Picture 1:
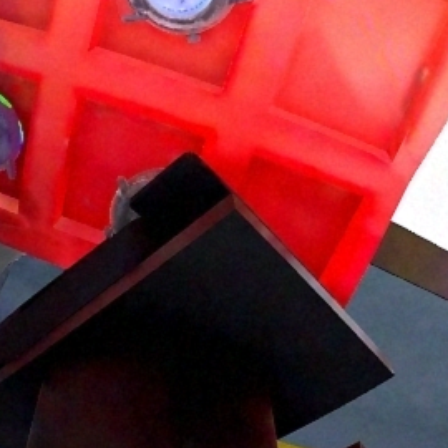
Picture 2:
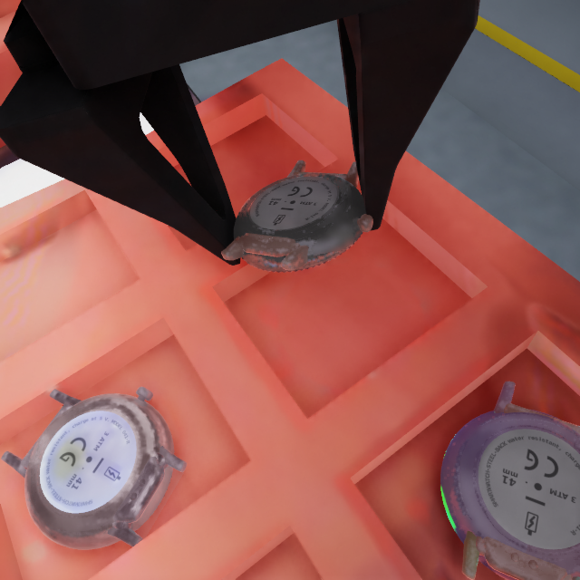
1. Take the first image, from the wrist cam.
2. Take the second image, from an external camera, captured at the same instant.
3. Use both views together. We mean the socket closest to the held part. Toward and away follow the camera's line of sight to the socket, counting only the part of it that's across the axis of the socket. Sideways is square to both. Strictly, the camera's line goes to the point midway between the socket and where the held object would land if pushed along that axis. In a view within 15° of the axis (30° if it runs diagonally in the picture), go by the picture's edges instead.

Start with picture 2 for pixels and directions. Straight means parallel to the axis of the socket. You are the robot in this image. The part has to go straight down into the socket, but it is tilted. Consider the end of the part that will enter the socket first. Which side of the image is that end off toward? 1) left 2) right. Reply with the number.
2
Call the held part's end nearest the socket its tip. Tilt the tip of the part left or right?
Left
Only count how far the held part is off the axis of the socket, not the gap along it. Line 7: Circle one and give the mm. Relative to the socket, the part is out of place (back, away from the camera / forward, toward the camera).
Back, away from the camera, 16.6 mm
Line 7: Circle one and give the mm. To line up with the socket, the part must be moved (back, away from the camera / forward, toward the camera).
Forward, toward the camera, 16.6 mm
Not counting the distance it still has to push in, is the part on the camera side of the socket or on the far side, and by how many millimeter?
On the far side, 16.6 mm.
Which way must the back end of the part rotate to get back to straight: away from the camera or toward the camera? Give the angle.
Toward the camera, 14.8°
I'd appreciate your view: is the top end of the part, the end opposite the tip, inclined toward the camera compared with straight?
No
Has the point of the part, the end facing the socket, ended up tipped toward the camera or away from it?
Toward the camera
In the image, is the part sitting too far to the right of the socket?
No
